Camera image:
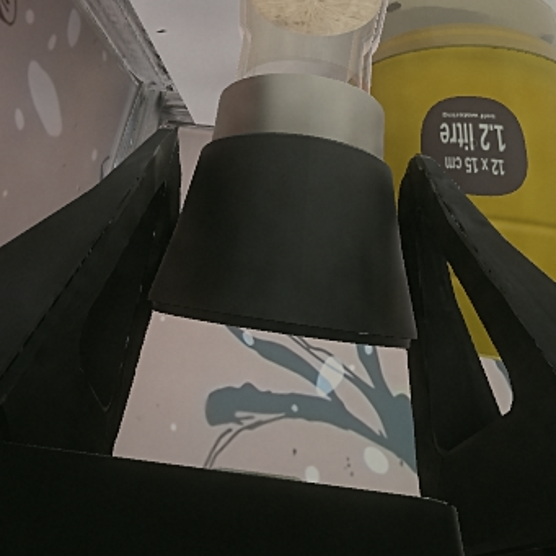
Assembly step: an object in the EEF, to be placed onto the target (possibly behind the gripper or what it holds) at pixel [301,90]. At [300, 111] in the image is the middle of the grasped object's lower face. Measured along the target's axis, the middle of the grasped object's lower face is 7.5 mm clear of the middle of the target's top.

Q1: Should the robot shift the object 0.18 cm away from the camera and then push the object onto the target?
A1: Yes. It's already straight, so go ahead.
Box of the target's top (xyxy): [235, 55, 370, 116]
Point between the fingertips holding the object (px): [293, 153]
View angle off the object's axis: 67.1°
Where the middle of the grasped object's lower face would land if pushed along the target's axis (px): [302, 87]
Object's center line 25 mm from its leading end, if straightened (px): [289, 197]
